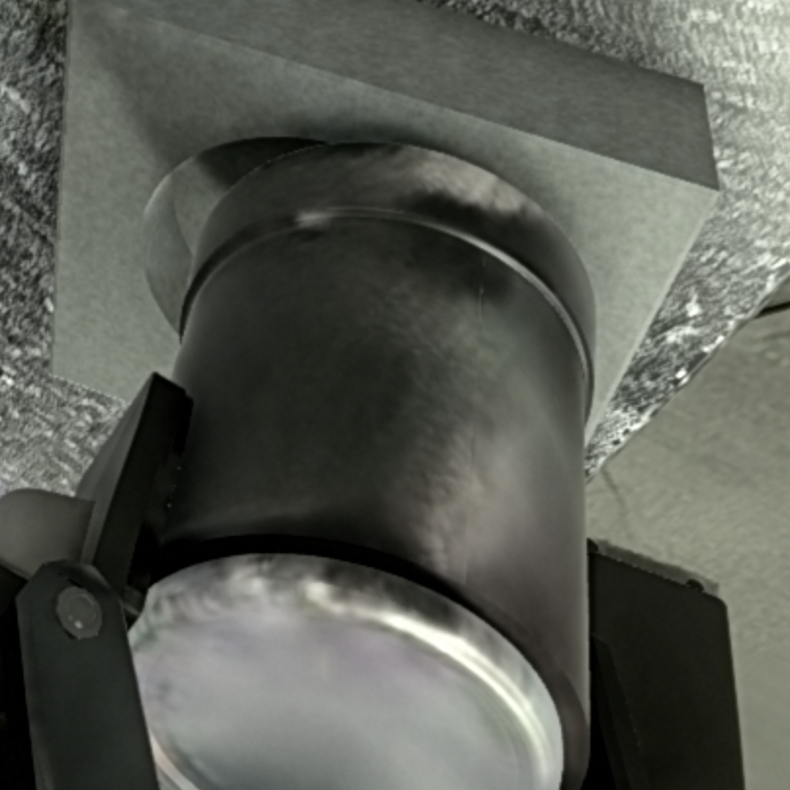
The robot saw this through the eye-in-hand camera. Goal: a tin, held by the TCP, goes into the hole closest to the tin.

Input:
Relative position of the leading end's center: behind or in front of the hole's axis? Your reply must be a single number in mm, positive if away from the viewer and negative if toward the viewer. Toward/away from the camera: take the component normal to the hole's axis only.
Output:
-13.2
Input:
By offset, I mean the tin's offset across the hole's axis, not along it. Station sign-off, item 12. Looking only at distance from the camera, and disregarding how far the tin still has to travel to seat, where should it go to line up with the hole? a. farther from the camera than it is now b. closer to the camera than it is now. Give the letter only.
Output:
a
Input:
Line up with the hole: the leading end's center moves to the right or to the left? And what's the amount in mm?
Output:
13.3 mm left
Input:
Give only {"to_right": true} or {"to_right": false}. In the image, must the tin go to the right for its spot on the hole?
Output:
{"to_right": false}
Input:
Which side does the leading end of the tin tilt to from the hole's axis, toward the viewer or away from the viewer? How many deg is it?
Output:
6° away
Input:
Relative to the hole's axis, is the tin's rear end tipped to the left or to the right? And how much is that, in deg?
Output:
3° right
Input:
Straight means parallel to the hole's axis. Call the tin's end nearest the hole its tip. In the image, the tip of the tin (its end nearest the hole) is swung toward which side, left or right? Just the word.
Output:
left
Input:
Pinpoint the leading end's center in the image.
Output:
[387, 308]
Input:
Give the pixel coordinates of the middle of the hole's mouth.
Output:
[320, 292]
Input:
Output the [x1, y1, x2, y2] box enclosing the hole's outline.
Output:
[141, 137, 517, 426]
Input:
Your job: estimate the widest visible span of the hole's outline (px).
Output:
393
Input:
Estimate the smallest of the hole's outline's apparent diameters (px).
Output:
267
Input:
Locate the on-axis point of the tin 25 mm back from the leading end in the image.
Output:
[370, 417]
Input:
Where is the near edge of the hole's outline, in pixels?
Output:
[358, 147]
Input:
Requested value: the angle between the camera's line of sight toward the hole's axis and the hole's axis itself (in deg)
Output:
49
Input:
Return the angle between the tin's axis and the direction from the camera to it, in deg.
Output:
43
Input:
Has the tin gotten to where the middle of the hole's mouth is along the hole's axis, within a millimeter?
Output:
no
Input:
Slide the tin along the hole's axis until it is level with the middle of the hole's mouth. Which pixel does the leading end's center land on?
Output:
[396, 269]
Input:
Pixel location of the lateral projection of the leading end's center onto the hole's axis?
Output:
[307, 330]
